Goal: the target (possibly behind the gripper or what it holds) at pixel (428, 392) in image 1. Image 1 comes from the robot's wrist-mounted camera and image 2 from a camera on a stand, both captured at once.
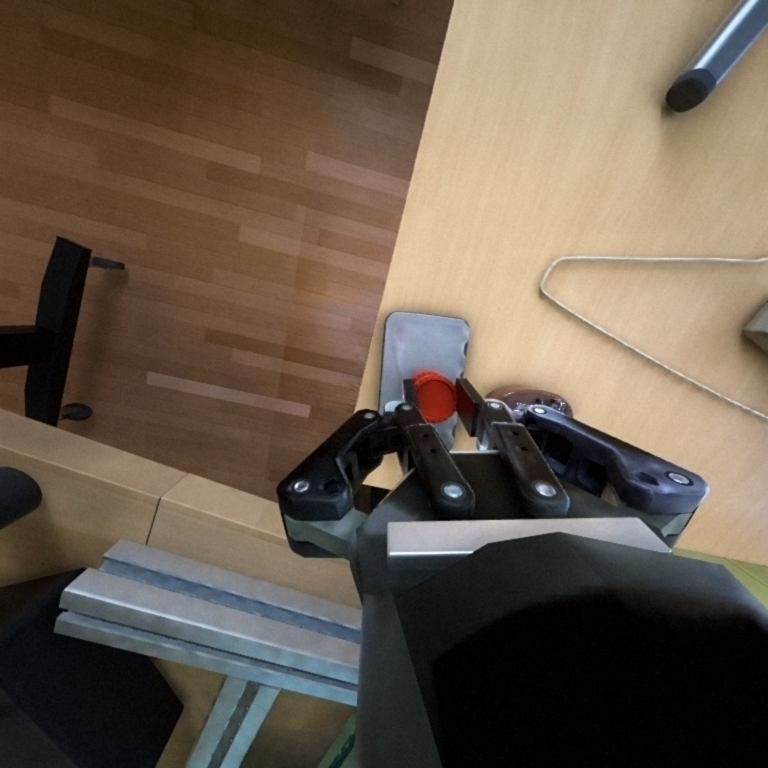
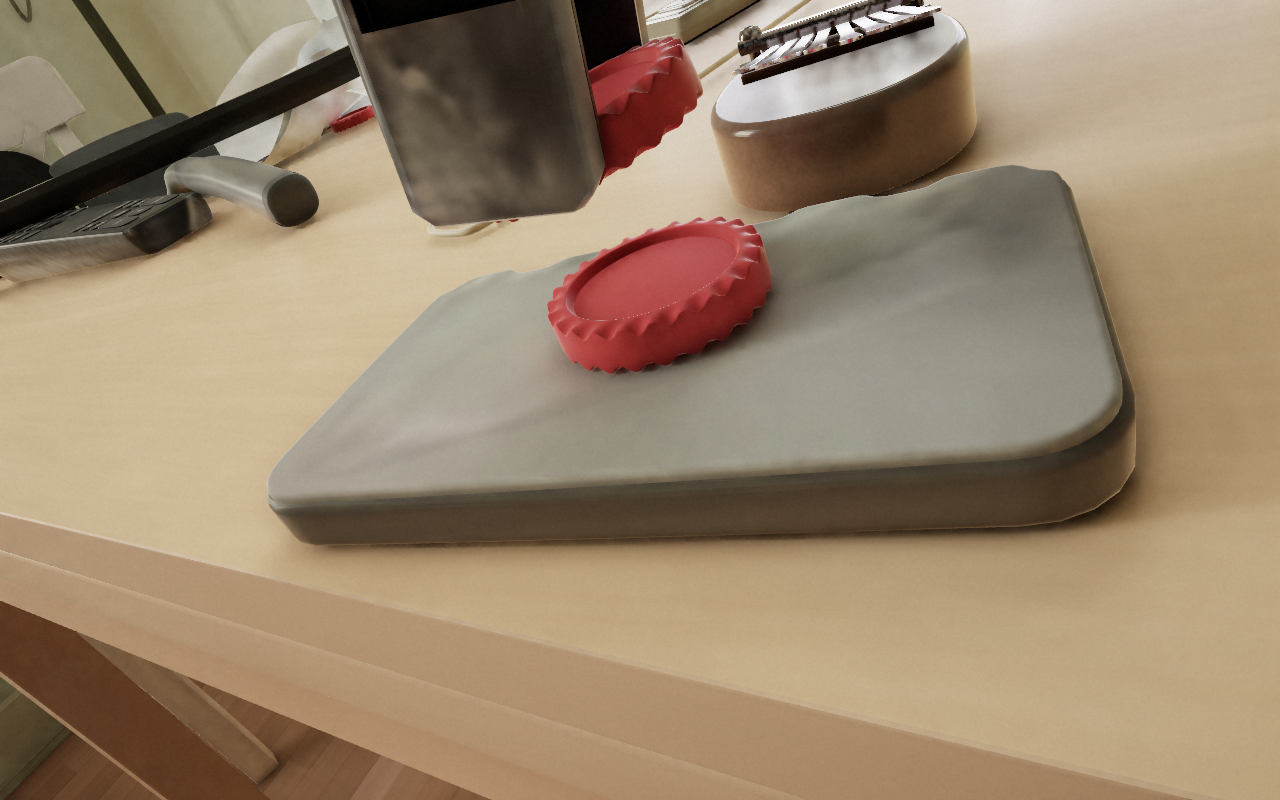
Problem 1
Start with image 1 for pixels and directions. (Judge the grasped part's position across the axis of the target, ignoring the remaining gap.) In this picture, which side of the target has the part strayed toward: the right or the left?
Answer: It has strayed toward the left.

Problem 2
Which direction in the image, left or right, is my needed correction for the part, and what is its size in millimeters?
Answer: Right, 1 mm
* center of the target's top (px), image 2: (650, 269)
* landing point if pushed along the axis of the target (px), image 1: (427, 391)
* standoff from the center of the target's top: 18 mm
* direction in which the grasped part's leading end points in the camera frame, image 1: [0.02, -0.09, 1.00]
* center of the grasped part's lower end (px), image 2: (591, 151)
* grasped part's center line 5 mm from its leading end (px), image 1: (434, 399)
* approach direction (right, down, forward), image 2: [0.34, 0.78, 0.52]

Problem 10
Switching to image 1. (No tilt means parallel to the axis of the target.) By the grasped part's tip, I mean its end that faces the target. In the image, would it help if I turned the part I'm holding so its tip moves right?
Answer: No

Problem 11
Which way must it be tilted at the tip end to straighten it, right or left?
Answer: left
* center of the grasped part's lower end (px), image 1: (432, 398)

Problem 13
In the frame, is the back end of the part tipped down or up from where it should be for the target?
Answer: up

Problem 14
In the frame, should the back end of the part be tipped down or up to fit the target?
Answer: down
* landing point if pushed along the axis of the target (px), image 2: (639, 274)

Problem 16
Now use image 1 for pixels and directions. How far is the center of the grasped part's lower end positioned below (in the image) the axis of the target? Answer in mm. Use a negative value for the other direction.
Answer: -1
